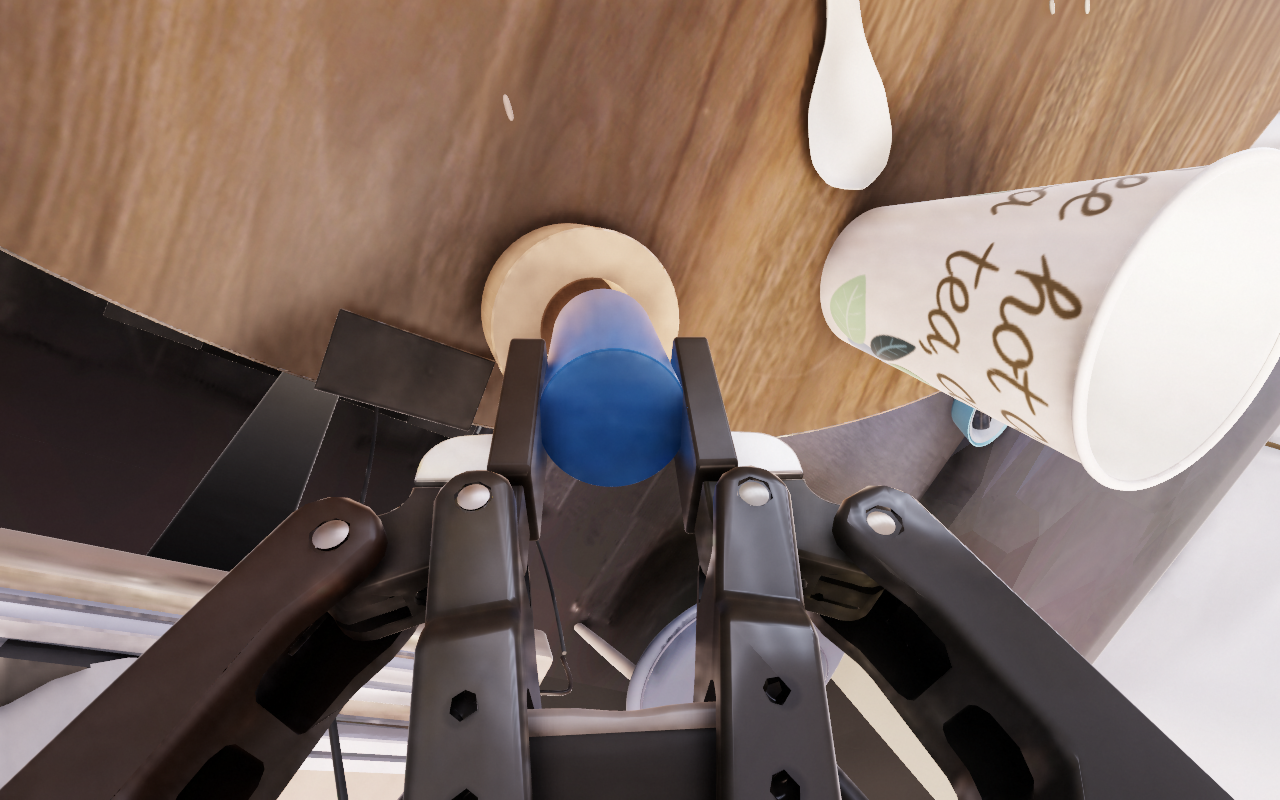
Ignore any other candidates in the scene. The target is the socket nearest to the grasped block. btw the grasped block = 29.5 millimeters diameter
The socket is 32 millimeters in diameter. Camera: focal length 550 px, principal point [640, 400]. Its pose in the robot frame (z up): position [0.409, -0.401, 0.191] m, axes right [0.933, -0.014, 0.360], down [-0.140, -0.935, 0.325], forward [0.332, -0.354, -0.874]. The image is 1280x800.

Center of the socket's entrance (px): [591, 329]
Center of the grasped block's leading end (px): [603, 338]
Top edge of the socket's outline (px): [589, 277]
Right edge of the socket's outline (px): [639, 325]
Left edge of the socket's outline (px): [540, 333]
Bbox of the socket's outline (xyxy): [540, 277, 638, 378]
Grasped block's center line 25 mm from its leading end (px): [606, 365]
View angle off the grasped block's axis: 16 deg
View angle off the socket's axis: 20 deg
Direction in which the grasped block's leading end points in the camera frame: [-0.10, -0.37, 0.92]
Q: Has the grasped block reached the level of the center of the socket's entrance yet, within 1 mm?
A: No
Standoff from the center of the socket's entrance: 12 mm
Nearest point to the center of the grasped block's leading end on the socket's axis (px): [603, 338]
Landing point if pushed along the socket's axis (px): [591, 329]
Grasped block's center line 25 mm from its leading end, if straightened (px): [633, 361]
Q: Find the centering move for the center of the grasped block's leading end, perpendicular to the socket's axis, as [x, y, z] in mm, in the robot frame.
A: [0.0, 0.1, 0.0]
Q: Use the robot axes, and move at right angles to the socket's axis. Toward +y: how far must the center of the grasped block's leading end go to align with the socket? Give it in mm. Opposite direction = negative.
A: 0
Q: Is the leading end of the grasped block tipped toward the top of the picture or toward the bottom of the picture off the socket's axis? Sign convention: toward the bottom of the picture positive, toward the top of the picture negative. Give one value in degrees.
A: -2
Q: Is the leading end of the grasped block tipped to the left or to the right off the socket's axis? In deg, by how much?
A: 16 deg right
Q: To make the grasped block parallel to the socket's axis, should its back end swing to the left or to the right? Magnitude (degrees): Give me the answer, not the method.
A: 16 deg right
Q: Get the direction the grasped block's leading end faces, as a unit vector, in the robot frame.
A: [0.27, 0.02, -0.96]
